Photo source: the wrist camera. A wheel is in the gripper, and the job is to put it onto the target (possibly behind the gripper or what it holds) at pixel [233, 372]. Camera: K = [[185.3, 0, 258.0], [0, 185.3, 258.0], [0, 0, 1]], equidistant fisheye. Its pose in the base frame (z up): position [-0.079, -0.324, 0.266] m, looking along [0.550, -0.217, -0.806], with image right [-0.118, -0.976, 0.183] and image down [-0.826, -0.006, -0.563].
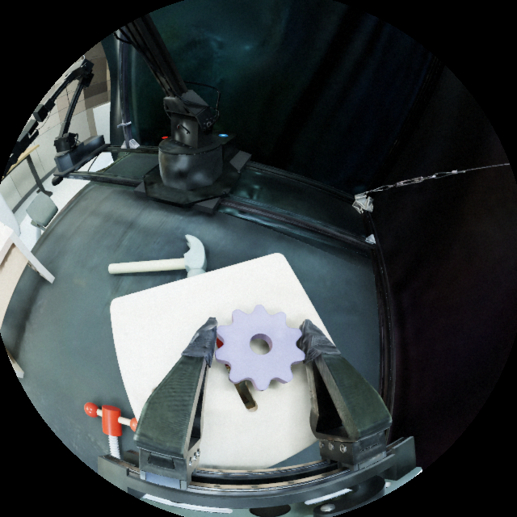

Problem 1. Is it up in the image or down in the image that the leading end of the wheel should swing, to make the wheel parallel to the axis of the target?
up
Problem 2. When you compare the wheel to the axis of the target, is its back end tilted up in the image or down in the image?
up
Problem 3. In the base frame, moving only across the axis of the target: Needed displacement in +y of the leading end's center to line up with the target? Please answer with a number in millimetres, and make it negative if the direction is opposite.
16.2
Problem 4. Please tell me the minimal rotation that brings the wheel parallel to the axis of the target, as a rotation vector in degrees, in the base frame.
[0, -11, 0]
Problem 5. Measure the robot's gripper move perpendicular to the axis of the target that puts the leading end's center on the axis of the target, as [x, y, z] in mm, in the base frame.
[-13.5, 16.2, 0.0]
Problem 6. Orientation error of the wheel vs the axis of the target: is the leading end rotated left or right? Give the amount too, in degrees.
right, 2 degrees
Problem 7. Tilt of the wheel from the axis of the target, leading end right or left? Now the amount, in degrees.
right, 2 degrees
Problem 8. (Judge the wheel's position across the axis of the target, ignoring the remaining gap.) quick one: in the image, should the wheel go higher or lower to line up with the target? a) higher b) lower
b
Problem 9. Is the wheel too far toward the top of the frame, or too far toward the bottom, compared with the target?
Too far toward the top
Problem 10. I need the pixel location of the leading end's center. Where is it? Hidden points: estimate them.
(258,348)
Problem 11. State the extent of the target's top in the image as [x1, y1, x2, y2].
[108, 250, 365, 492]
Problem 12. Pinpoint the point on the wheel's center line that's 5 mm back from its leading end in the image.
(260,346)
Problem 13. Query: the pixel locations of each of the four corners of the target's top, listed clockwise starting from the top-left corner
(108,298), (281,250), (365,403), (177,492)
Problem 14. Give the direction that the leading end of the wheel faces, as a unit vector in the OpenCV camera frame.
[-0.15, 0.71, 0.69]
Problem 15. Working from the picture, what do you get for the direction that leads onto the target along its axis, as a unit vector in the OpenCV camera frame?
[-0.18, 0.56, 0.81]
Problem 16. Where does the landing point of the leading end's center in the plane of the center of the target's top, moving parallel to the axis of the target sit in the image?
(256,350)
